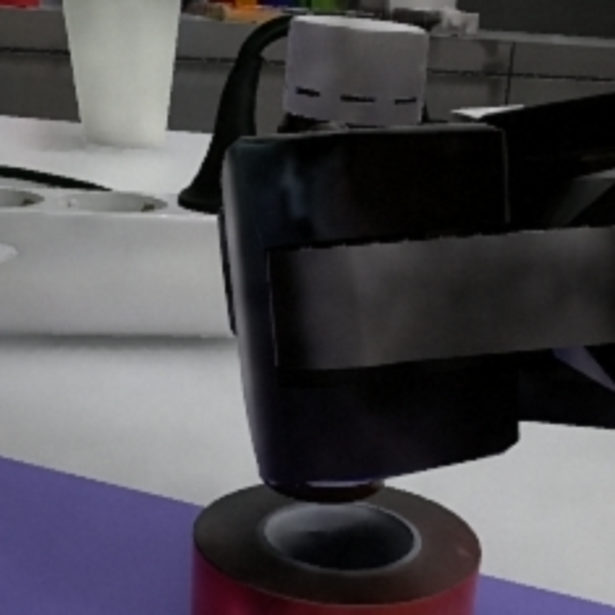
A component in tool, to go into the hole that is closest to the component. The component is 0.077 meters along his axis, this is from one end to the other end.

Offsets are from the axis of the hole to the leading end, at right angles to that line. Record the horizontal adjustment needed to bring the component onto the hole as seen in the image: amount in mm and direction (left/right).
4.3 mm right
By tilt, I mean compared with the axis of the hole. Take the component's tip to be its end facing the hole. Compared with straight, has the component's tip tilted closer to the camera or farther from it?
Farther from the camera.
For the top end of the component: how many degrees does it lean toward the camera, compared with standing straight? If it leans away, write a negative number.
+3°
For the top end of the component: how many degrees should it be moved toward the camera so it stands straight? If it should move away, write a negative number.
-3°
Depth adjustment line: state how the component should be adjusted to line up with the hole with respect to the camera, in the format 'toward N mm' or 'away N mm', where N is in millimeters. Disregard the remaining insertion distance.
toward 5.6 mm
